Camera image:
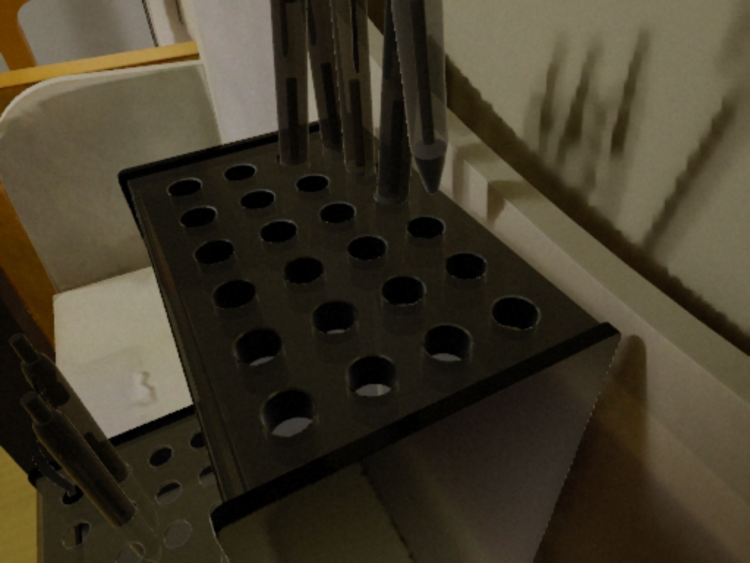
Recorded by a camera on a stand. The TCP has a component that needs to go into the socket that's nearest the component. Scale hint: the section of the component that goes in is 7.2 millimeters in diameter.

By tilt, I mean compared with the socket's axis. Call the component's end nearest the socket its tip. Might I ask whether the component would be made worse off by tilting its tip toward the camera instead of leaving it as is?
No
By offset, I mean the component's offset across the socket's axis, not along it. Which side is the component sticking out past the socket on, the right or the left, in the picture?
right
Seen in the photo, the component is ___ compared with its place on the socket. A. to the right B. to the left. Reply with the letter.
A
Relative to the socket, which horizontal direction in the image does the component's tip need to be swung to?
Left
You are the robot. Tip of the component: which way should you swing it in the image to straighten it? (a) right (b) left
b
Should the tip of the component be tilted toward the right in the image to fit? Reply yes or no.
no
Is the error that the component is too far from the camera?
Yes
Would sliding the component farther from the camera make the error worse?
Yes
